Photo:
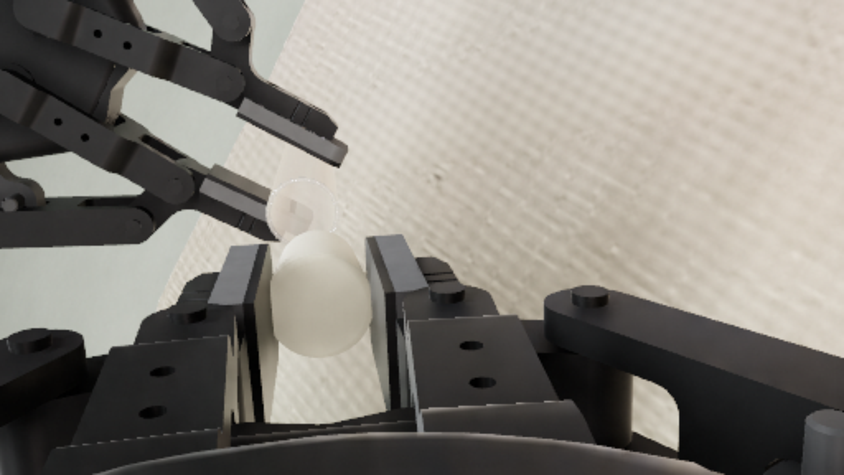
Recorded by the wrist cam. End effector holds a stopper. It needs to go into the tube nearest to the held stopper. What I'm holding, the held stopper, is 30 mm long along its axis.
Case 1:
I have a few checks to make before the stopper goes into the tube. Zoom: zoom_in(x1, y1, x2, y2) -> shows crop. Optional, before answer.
zoom_in(200, 120, 460, 380)
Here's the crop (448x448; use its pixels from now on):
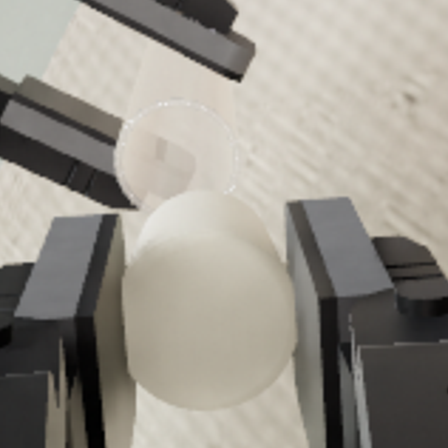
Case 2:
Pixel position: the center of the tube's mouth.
[177, 161]
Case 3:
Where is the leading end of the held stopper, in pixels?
[204, 253]
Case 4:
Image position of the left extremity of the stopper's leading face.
[136, 256]
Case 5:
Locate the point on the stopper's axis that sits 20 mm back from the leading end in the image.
[206, 298]
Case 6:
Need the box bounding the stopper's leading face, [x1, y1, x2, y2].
[136, 187, 271, 318]
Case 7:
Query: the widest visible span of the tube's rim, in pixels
110 px
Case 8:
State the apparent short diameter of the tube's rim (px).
107 px
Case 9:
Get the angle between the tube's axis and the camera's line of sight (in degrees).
12 deg
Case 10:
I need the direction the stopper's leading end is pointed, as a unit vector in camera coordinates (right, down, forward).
[-0.12, -0.21, 0.97]
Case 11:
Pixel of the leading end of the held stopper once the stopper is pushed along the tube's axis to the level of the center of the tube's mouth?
[205, 154]
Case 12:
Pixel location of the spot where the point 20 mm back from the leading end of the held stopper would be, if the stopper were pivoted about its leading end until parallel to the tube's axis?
[203, 302]
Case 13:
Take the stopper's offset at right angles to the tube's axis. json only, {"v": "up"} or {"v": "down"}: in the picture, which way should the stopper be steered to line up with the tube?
{"v": "down"}
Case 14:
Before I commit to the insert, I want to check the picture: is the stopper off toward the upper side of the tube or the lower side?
It's off toward the upper side in the picture.
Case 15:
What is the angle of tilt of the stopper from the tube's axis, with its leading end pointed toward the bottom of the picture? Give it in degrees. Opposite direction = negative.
1
